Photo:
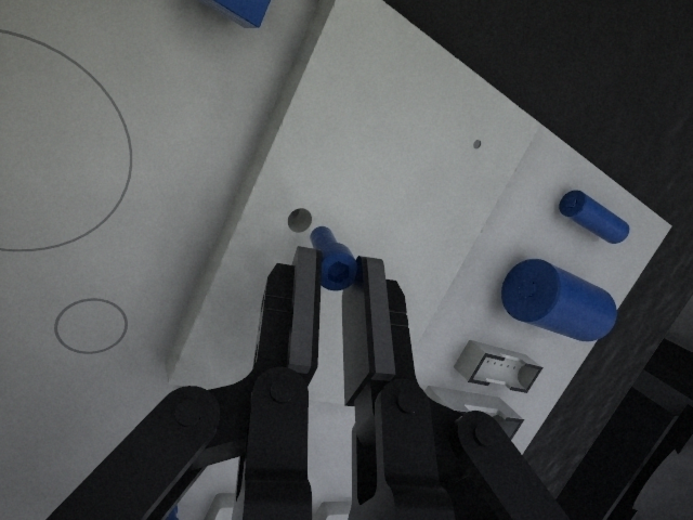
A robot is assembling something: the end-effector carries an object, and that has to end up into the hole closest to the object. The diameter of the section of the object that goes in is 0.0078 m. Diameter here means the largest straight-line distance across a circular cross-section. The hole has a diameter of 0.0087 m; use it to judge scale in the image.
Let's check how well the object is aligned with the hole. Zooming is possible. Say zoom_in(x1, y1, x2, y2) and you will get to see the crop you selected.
zoom_in(270, 180, 380, 290)
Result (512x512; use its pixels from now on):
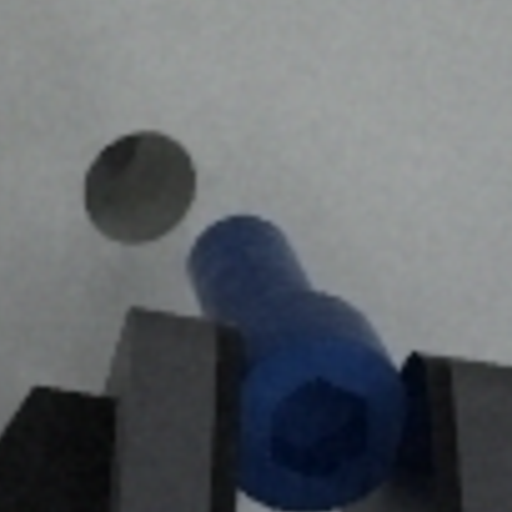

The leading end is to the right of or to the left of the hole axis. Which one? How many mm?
right, 2.9 mm

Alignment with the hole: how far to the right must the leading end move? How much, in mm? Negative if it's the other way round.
-2.9

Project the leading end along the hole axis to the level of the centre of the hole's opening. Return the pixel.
[176, 203]

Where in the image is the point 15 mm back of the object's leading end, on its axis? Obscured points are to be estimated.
[279, 349]

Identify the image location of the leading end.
[239, 262]

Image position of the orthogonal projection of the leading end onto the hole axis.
[201, 247]

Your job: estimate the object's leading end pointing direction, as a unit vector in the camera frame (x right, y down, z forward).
[-0.23, -0.43, 0.87]

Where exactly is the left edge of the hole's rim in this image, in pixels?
[85, 198]

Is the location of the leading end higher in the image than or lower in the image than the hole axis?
lower

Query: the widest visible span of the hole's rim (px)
115 px

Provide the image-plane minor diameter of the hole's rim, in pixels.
101 px
